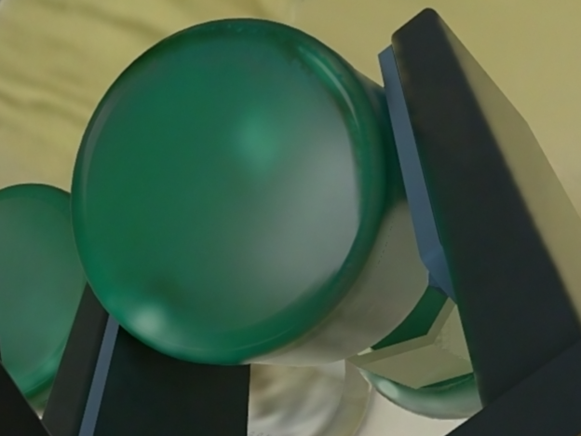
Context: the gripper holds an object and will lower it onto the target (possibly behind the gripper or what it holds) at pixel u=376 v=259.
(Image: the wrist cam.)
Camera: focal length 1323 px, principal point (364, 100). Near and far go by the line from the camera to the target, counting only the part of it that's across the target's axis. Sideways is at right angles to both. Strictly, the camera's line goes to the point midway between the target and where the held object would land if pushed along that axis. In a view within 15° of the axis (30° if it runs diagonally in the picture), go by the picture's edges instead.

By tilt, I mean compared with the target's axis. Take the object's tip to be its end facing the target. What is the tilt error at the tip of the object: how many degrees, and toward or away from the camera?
8° away from the camera
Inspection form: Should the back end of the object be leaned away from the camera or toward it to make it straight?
The back end should be leaned 8° away from the camera.
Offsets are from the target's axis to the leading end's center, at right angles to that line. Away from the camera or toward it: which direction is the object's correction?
Away from the camera.
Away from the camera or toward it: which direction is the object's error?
Toward the camera.
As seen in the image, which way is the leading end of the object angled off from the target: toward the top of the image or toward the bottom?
top
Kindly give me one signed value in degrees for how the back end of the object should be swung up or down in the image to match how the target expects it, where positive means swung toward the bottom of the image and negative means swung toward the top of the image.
-4°
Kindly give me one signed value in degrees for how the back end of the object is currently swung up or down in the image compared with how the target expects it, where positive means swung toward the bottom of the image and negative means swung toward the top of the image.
+4°
